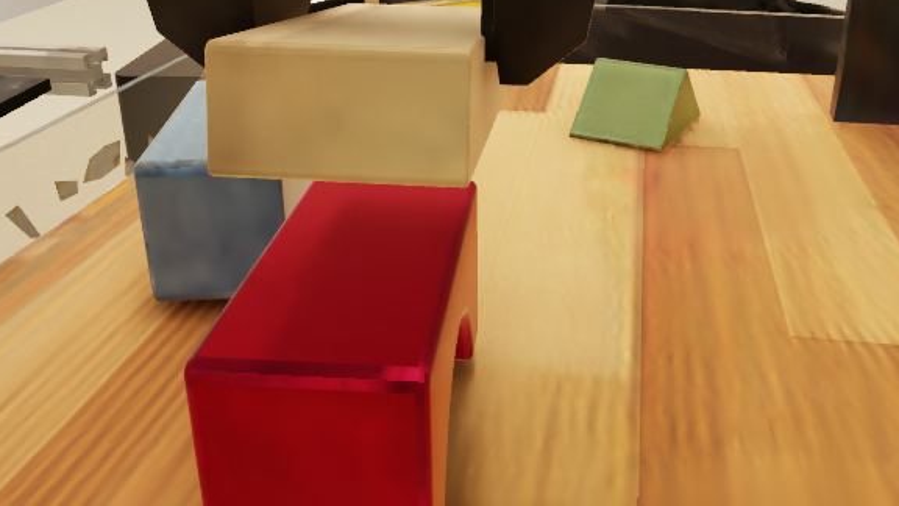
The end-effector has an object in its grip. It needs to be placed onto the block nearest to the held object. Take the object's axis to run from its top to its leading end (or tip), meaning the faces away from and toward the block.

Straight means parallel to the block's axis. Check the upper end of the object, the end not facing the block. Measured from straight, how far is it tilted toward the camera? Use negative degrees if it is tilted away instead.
-7.3°
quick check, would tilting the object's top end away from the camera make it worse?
yes
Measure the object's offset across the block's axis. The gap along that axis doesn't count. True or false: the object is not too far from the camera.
True
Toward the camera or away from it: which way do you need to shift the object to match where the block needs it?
Away
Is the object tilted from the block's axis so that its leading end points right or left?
left
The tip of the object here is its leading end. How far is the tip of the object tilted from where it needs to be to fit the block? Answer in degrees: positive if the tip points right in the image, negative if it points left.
-2.4°
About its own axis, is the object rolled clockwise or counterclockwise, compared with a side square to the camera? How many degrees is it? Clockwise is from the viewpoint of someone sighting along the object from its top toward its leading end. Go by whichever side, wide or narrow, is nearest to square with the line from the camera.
10.7° clockwise
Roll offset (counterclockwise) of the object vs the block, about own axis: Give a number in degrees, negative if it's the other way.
-0.3
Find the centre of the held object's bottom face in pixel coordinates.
[394, 124]
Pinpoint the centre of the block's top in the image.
[358, 251]
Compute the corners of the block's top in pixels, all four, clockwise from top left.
[313, 171], [479, 176], [430, 378], [175, 366]
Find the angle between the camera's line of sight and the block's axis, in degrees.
63.6
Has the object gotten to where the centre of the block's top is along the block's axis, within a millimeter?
no
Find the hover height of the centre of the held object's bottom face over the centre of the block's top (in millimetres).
21.7
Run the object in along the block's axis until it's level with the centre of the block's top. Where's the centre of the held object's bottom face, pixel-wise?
[400, 275]
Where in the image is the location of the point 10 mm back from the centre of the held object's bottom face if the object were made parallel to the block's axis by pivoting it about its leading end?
[391, 47]
